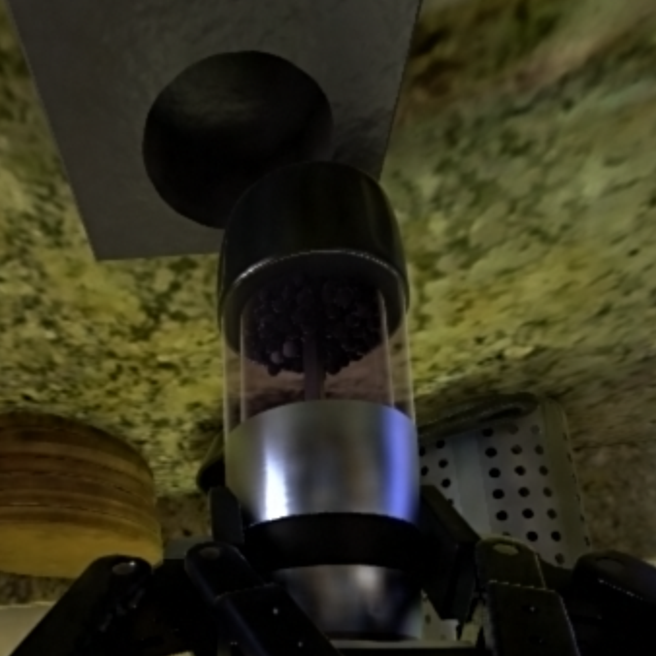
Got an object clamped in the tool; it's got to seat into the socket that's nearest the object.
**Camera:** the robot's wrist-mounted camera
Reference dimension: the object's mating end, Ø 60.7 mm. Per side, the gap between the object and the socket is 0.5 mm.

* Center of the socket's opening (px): (238, 154)
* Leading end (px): (306, 229)
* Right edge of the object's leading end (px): (389, 220)
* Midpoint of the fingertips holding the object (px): (317, 512)
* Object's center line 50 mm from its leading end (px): (313, 358)
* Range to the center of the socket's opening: 22.4 cm
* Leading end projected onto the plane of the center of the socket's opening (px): (303, 190)

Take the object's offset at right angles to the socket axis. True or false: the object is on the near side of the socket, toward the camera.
False

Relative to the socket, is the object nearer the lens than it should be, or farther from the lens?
Farther

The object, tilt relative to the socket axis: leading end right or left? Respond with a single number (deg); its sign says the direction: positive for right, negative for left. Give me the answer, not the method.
1
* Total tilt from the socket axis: 1°
